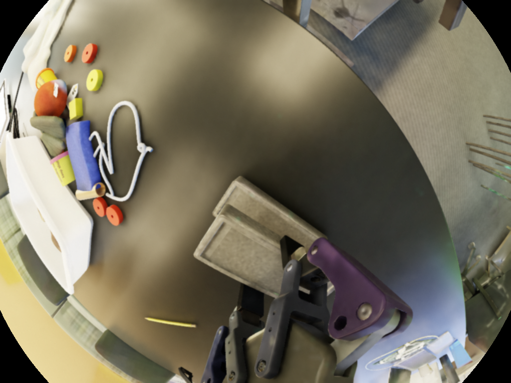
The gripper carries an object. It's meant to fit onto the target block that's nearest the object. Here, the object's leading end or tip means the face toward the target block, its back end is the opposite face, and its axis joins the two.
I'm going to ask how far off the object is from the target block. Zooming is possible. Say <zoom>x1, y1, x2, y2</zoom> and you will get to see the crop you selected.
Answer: <zoom>160, 140, 350, 330</zoom>
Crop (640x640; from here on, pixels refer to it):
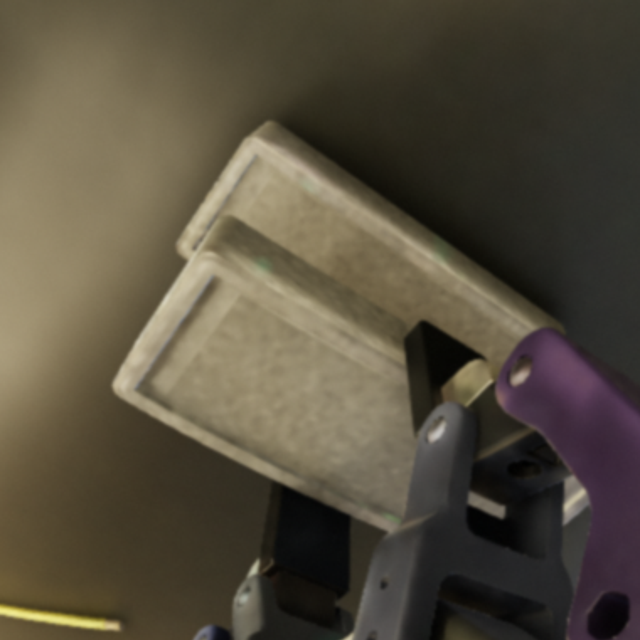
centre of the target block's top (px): (380, 312)
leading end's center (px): (375, 389)
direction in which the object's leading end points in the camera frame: [0.02, -0.32, 0.95]
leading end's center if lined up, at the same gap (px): (373, 361)
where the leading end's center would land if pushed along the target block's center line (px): (382, 339)
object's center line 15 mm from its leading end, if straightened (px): (370, 425)

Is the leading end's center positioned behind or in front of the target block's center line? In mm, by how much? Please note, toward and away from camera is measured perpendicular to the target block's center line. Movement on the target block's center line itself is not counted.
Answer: 9.9 mm behind

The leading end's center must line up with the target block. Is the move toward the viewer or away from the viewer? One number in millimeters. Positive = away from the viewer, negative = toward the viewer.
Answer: -9.9

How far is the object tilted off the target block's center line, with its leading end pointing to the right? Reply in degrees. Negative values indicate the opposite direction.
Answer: -7

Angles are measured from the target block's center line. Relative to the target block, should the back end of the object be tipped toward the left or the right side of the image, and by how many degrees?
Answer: Toward the left side, 7 degrees

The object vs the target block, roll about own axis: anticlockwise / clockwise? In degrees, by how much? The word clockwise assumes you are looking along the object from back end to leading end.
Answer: 0 degrees

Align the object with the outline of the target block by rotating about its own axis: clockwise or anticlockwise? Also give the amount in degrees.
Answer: 0 degrees

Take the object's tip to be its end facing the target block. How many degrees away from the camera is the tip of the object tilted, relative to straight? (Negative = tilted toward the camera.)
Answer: 2°
